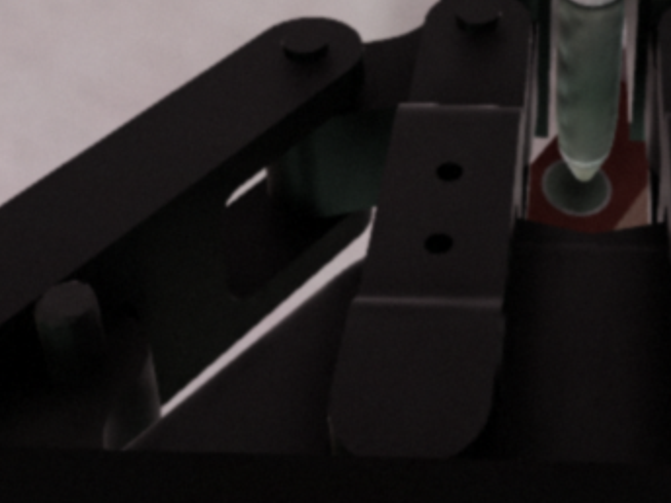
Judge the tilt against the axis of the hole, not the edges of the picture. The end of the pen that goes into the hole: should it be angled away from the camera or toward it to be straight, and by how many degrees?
Toward the camera, 9°

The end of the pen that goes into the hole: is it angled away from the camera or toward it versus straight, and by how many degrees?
Away from the camera, 9°

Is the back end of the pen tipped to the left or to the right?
left

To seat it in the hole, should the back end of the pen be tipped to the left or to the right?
right
